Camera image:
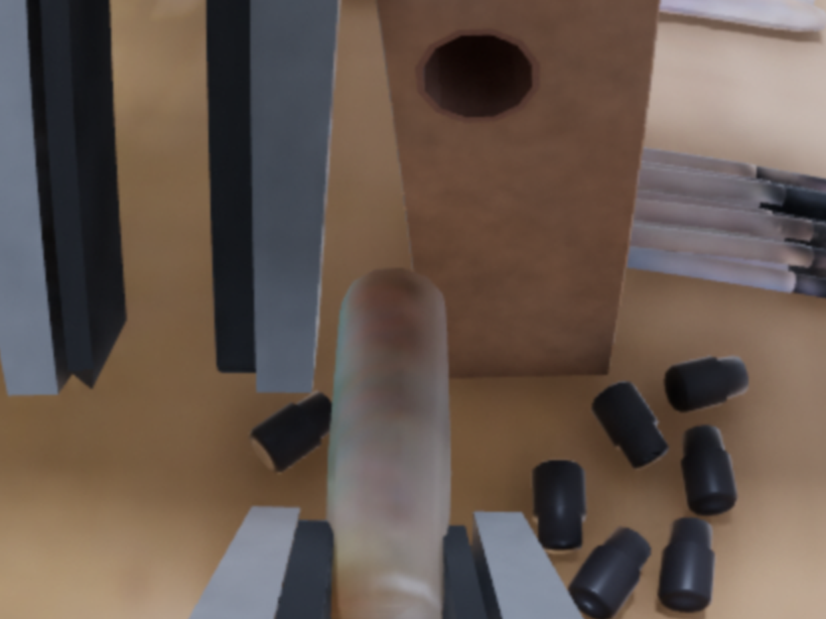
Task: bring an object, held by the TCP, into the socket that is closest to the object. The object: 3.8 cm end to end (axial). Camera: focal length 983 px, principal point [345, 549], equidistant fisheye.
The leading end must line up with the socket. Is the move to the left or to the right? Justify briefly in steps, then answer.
Leading end at [393, 301], socket at [477, 77]
Gap along the axis ≈ 26.1 mm
Pushed straight in, it lands at [395, 130]
Its miss has a component of 83.8 px to the left
Scale that way ≈ 8.79 px/mm
Offset = 83.8 / 8.79 = 9.5 mm
Answer: Right
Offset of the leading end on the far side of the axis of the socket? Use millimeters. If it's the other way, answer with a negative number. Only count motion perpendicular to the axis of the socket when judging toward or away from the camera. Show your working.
Leading end at [393, 301], socket at [477, 77]
Gap along the axis ≈ 26.1 mm
Pushed straight in, it lands at [395, 130]
Its miss has a component of 51.6 px further from the camera
Scale that way ≈ 6.48 px/mm
Offset = 51.6 / 6.48 = 8.0 mm
Answer: 8.0
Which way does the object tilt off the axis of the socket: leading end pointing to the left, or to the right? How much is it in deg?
0°
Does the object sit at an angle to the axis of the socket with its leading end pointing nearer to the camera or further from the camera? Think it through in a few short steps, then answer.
Leading end at [393, 301]
30 mm back along its center line: [387, 539]
If it were straight, that would be at [388, 576]
The difference has a component of 29.5 px nearer to the camera
At about 4.74 px/mm, that's 29.5 / 4.74 = 6.2 mm
Its back end leans asin(6.2 / 30) = 12° that way, so its leading end points further from the camera
Answer: Further
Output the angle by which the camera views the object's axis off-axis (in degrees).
40°
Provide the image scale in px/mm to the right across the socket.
9.0
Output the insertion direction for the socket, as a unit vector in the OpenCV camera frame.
[0.04, -0.92, 0.40]
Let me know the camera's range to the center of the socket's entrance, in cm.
11.3 cm
